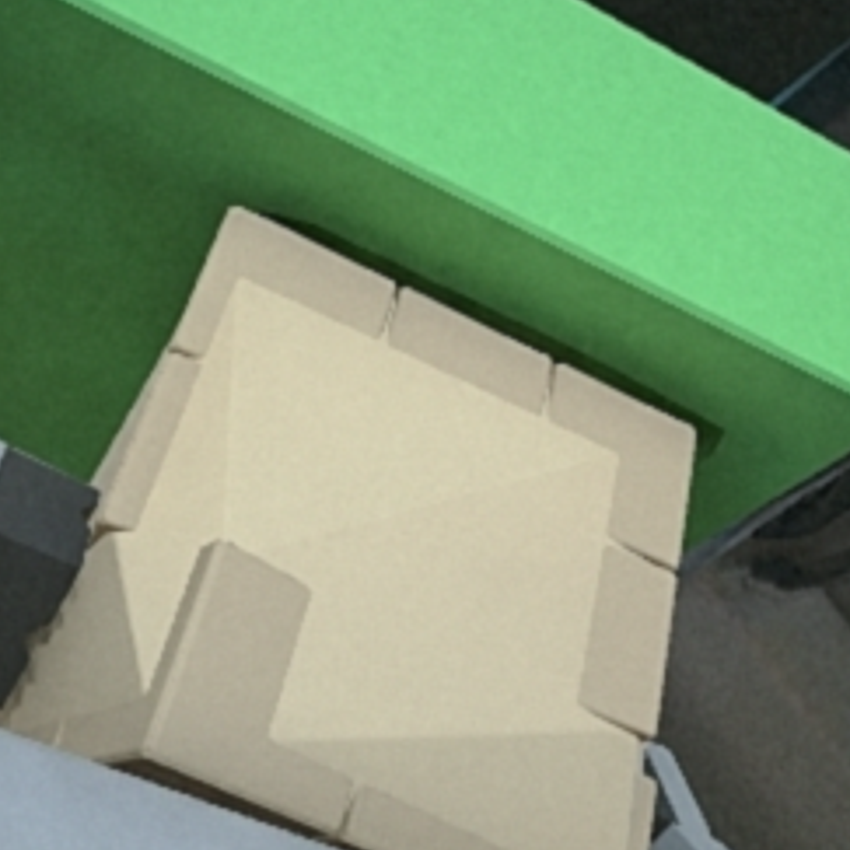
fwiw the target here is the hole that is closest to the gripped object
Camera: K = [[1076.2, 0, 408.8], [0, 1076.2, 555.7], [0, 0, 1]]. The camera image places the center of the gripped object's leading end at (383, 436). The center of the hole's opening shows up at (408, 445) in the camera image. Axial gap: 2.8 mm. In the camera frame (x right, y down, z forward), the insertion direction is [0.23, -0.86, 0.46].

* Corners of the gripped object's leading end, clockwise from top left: (232, 198), (700, 427), (478, 586), (135, 444)
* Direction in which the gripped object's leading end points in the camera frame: [0.23, -0.86, 0.45]
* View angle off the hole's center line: 57°
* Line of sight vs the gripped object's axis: 58°
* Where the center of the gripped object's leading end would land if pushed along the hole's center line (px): (388, 419)
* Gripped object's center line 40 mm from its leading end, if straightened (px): (294, 738)
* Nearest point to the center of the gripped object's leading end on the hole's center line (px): (404, 463)
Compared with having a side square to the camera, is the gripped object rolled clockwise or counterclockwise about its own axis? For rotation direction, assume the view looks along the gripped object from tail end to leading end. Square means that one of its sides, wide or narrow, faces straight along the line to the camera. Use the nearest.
Clockwise
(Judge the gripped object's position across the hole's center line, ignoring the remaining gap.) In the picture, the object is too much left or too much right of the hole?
Too much left
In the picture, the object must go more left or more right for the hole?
More right
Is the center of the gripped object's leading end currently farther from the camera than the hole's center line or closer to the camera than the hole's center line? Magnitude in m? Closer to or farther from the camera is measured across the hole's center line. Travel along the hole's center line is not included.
Closer, 0.005 m
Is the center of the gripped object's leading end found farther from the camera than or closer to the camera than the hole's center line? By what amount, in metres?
Closer, 0.005 m
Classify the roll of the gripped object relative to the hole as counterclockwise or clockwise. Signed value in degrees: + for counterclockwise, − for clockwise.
-1
